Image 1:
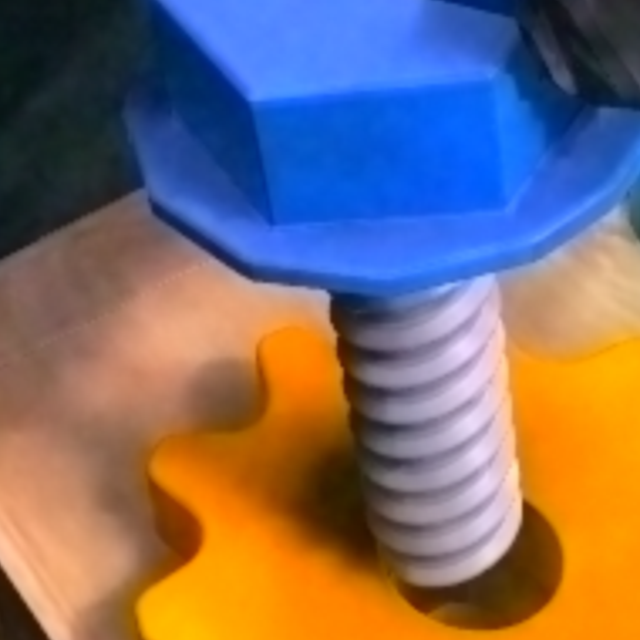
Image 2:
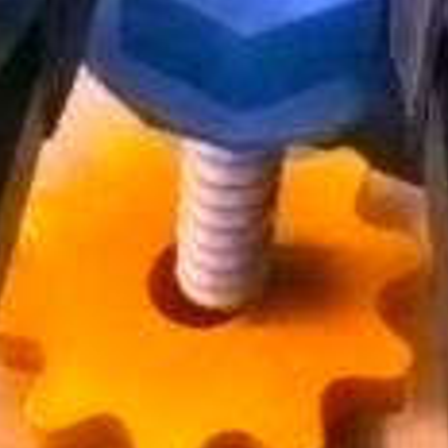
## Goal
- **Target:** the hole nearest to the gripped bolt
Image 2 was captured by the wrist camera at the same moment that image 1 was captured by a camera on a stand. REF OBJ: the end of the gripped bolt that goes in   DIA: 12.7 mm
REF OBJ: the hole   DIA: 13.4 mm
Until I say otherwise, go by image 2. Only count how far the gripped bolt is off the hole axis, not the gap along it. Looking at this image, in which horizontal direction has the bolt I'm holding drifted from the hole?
To the right.
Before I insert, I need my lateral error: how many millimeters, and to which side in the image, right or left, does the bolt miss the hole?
2.4 mm, right
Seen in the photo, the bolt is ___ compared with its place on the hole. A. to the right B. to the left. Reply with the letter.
A
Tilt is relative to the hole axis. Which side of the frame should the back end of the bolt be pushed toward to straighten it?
Left
